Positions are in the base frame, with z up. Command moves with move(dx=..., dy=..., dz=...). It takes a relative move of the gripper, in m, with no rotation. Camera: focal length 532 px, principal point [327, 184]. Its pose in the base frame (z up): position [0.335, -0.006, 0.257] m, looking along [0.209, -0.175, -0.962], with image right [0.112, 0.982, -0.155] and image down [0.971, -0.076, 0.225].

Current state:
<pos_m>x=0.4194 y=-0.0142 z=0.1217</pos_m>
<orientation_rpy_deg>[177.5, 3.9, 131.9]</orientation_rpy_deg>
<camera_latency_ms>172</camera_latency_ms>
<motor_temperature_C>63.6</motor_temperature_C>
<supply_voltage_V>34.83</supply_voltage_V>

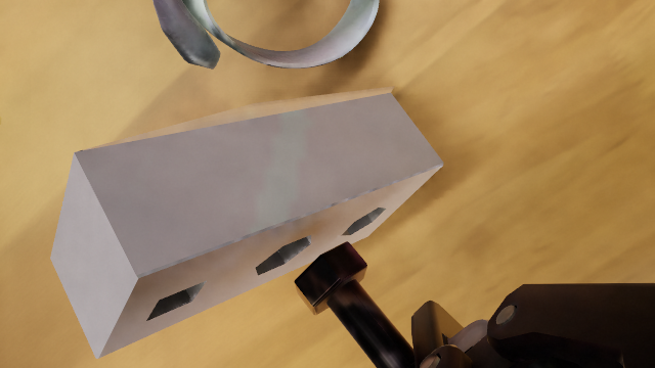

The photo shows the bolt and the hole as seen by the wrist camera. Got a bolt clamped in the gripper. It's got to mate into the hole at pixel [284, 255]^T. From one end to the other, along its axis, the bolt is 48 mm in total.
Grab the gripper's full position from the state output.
x=0.4194 y=-0.0142 z=0.1217

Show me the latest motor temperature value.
63.6 C
